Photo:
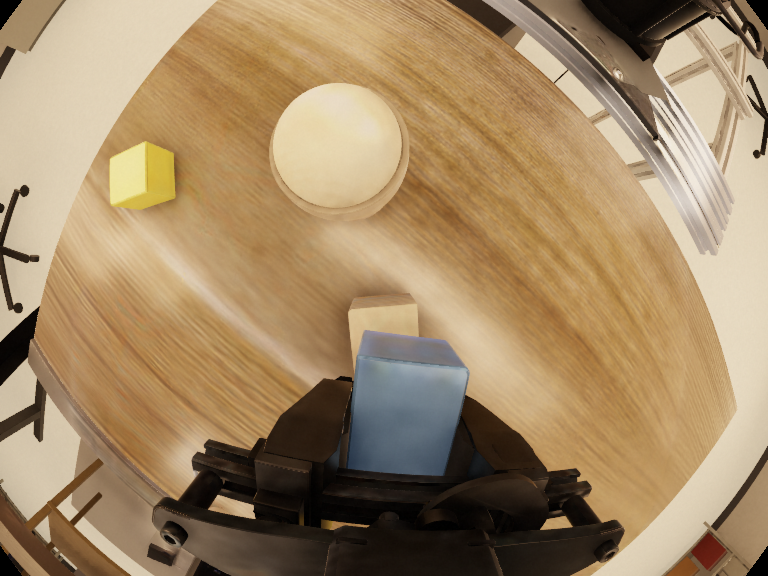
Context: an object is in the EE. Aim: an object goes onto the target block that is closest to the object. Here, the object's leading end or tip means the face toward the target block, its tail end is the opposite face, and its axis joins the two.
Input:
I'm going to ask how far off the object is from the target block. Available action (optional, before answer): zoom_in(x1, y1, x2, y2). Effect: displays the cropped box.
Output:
zoom_in(280, 180, 590, 490)
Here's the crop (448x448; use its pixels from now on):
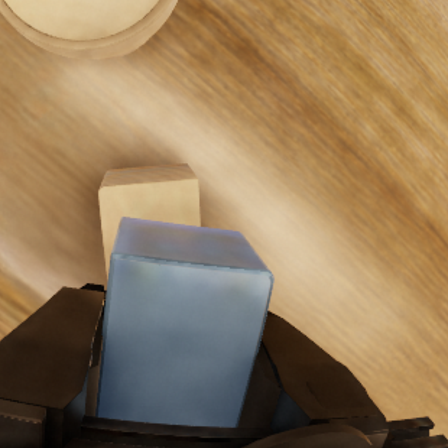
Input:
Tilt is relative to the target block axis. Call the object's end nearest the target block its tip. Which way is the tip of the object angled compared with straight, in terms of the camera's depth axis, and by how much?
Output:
Away from the camera, 2°
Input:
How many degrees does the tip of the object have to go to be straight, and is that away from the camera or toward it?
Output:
2°, toward the camera
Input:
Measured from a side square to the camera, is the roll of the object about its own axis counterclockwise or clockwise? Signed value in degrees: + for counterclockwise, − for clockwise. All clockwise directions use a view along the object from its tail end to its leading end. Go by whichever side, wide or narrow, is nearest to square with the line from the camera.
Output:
-12
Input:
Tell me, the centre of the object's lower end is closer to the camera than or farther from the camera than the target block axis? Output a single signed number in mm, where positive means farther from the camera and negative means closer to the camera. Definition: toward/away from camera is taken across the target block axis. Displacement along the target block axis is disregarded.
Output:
5.2
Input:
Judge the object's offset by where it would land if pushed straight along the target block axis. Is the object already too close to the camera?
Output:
No
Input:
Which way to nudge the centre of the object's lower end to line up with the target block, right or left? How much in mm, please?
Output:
Left, 1.7 mm
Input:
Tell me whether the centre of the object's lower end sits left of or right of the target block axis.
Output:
Right
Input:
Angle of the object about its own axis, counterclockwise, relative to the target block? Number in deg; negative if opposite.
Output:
-11
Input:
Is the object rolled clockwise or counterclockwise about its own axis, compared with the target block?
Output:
Clockwise
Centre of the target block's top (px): (155, 279)
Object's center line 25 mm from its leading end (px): (170, 390)
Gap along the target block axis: 26.2 mm
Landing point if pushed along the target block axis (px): (162, 293)
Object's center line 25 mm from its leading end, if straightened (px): (172, 393)
